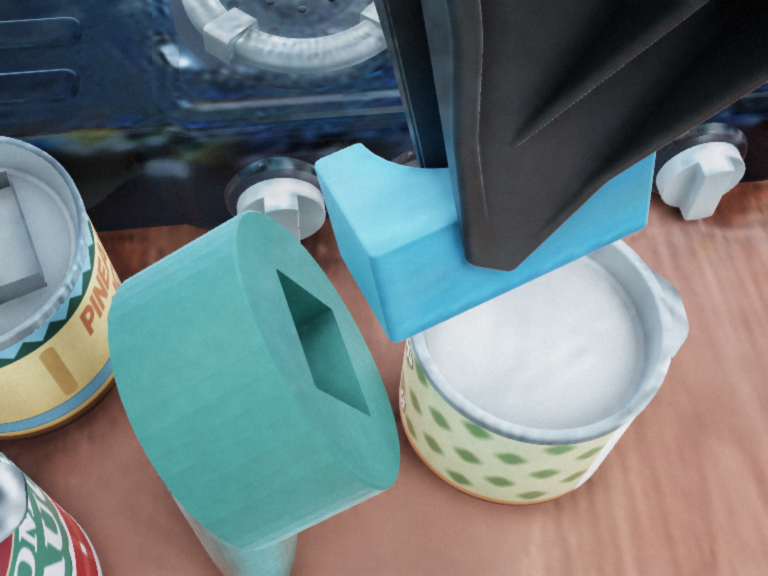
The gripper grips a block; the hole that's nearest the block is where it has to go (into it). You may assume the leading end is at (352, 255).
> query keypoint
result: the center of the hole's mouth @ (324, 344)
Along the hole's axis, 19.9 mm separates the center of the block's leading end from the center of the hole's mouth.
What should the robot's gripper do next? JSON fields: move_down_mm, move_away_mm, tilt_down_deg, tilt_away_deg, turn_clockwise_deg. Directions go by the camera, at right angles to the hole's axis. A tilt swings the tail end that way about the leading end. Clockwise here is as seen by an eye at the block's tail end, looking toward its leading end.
{"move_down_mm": 14.3, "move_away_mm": 18.7, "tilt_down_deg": -4, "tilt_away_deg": -20, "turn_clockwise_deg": -10}

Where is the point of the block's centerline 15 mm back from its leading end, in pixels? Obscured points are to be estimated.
(417, 225)

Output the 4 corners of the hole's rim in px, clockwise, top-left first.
(275, 267), (332, 309), (371, 417), (315, 387)

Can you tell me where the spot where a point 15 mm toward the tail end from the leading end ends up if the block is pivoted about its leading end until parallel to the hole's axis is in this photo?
(415, 219)

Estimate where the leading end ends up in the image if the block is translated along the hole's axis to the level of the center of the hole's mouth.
(271, 299)

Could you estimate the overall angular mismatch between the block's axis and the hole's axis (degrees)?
20.3
